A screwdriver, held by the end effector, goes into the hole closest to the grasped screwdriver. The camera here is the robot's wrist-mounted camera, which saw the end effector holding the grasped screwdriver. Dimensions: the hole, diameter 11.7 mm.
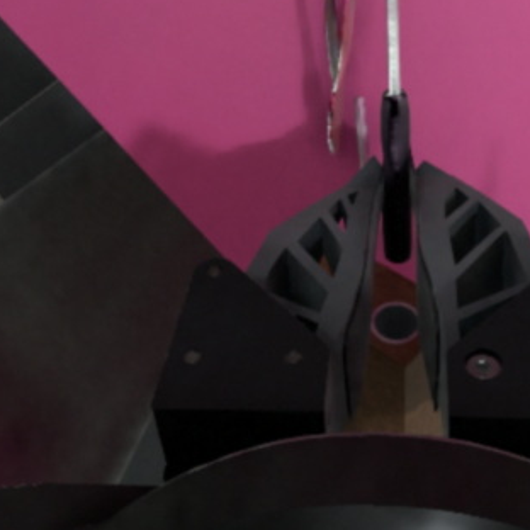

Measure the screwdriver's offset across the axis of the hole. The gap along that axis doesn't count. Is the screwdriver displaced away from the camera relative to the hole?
Yes
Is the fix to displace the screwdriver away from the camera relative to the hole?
No
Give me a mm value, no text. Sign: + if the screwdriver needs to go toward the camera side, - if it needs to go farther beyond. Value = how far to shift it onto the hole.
2
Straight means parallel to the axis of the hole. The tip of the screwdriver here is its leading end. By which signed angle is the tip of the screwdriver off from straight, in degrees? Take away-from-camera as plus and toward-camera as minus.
-5°
